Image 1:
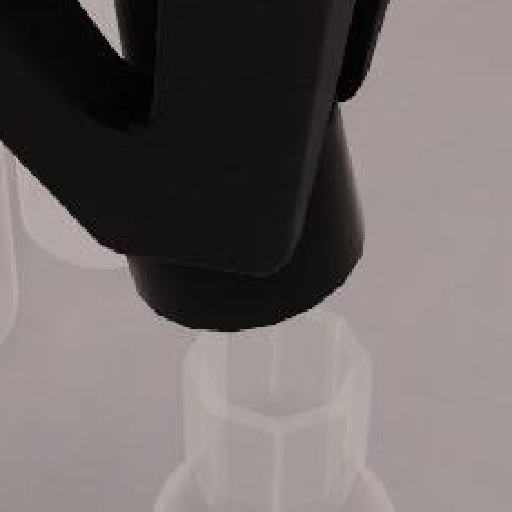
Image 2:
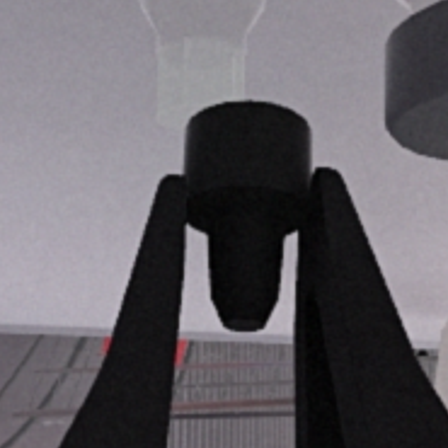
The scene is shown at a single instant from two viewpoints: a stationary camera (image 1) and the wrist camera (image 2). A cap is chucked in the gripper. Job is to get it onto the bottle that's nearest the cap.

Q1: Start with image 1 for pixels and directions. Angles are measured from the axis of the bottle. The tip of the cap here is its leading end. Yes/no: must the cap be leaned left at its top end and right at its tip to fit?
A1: no
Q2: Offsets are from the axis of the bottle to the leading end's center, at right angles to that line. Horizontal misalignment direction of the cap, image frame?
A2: left
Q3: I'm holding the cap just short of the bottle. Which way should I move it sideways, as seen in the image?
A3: Right.
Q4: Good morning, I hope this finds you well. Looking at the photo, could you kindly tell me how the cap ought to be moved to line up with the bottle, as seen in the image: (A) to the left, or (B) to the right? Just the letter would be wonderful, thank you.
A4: B
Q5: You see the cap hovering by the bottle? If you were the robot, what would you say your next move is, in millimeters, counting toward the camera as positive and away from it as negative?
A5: +8.2 mm
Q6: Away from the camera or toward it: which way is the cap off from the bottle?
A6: away
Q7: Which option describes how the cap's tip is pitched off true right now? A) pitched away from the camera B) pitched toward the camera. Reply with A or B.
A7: B
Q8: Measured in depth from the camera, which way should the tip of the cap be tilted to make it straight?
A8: Away from the camera
